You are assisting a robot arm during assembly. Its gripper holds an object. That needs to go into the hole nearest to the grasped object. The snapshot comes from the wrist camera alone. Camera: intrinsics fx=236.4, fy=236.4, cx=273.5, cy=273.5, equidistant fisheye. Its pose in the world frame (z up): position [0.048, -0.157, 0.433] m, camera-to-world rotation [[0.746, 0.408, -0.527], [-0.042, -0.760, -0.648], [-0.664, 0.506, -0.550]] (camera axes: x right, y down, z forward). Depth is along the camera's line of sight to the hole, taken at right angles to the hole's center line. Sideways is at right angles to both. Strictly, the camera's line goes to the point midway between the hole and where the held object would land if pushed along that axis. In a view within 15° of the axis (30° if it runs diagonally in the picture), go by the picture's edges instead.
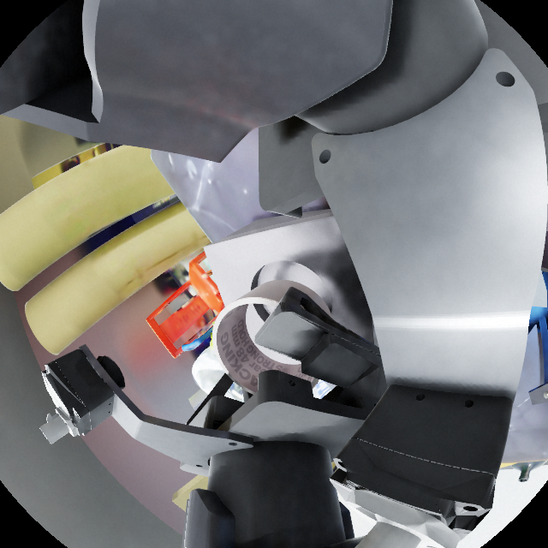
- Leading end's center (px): (285, 327)
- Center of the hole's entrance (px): (288, 302)
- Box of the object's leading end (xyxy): [241, 279, 334, 367]
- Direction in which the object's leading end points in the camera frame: [0.36, -0.21, 0.91]
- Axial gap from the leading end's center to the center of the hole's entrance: 31 mm
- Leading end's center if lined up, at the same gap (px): (274, 319)
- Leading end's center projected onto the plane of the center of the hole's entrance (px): (298, 309)
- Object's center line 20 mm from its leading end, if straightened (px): (275, 340)
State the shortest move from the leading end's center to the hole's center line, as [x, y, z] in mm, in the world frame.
[-10.4, 4.2, 1.7]
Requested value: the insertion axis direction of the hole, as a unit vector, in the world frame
[-0.26, -0.26, -0.93]
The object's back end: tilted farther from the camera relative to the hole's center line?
No
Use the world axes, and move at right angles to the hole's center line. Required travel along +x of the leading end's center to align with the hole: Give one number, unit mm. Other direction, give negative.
-10
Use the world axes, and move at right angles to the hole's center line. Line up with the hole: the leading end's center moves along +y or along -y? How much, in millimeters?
4 mm +y
